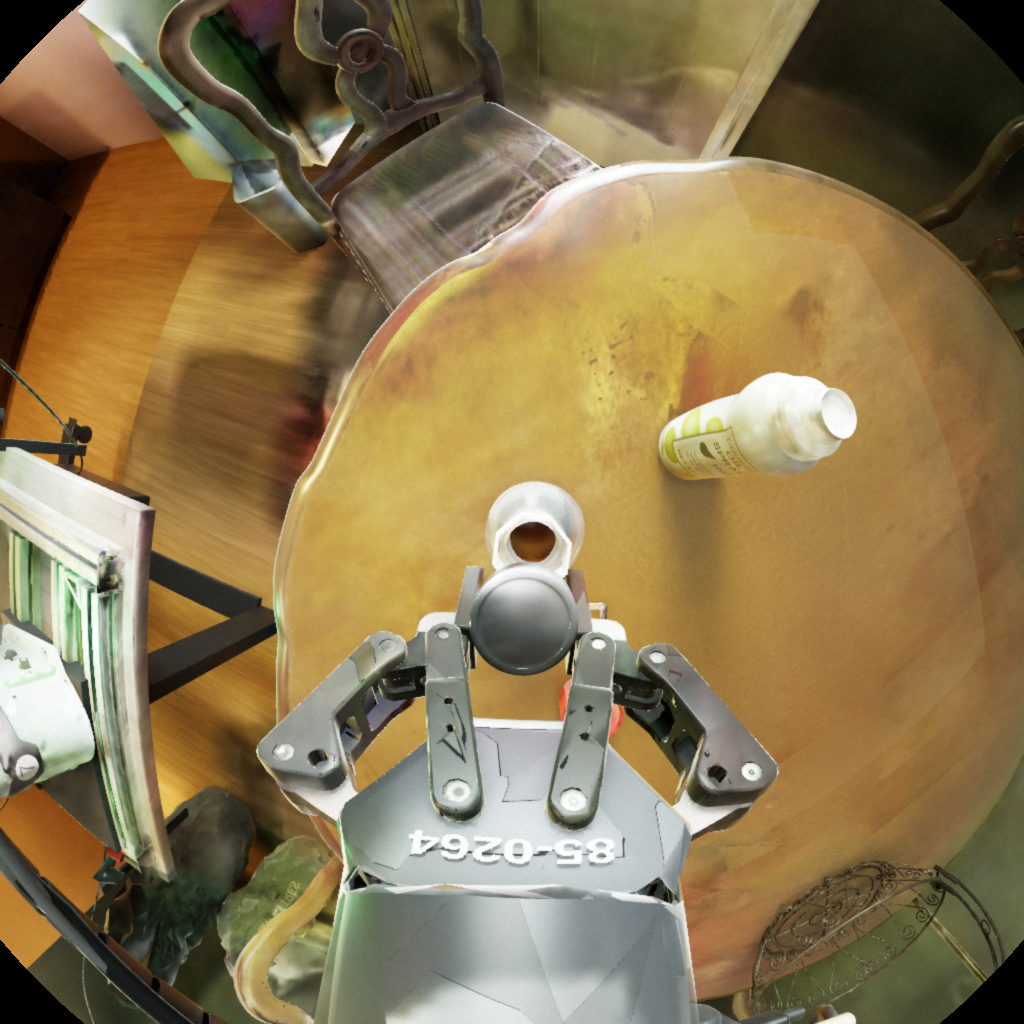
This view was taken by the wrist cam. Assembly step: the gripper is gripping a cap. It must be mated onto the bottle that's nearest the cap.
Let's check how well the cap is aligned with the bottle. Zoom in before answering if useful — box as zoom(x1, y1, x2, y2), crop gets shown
zoom(400, 450, 700, 750)
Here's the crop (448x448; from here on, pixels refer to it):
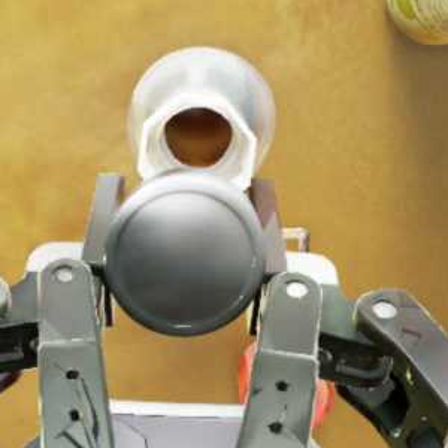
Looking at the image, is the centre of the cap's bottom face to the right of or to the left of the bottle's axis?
Left
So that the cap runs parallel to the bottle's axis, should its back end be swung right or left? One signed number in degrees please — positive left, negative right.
0
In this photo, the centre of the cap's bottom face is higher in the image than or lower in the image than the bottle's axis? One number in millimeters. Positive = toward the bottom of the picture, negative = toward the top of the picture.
+18.8
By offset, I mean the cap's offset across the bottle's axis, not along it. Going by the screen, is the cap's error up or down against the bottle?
The error is down on the screen.
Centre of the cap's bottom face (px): (186, 239)
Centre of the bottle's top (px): (196, 155)
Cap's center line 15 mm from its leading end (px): (184, 257)
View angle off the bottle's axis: 8 deg
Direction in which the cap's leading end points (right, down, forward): [0.05, -0.05, 1.00]
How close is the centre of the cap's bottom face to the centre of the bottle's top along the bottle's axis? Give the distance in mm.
Hard to tell when looking along the axis: probably 5 to 23 mm. A side view would help.
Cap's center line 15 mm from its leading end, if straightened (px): (185, 257)
